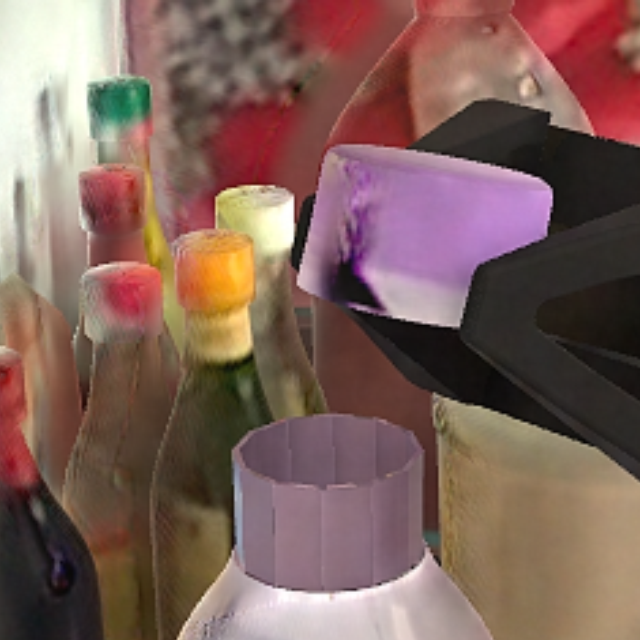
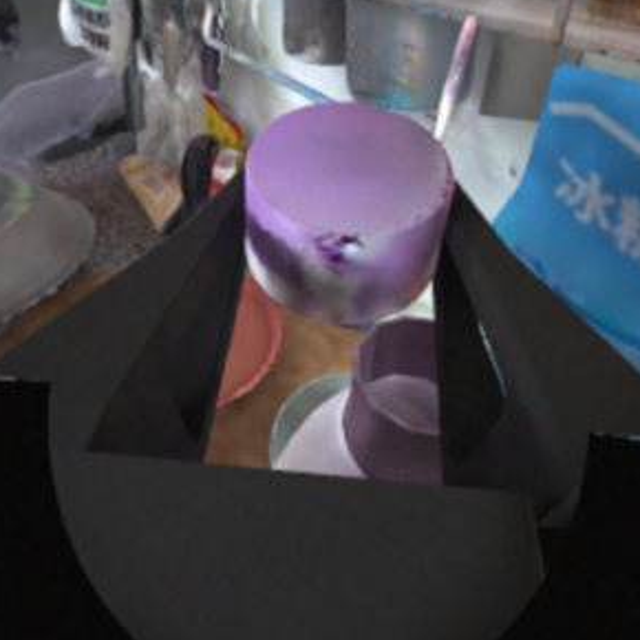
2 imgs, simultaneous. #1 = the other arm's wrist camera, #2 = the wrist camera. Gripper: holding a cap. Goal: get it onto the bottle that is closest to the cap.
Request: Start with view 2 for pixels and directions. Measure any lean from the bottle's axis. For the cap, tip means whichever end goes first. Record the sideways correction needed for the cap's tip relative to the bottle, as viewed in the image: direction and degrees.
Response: Right, 2°

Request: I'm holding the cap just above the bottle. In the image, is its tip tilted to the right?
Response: No

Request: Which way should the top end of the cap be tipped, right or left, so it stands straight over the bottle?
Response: It should be tipped left.

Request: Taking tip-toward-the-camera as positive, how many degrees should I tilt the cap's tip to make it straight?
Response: 15 degrees

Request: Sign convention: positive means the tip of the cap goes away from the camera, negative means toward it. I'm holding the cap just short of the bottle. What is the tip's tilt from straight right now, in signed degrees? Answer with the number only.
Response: 15

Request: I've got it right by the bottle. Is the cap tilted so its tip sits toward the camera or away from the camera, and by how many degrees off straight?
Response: Tip away from the camera, 15°

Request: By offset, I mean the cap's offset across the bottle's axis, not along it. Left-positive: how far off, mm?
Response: 27.7 mm

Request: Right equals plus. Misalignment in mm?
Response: -27.7 mm
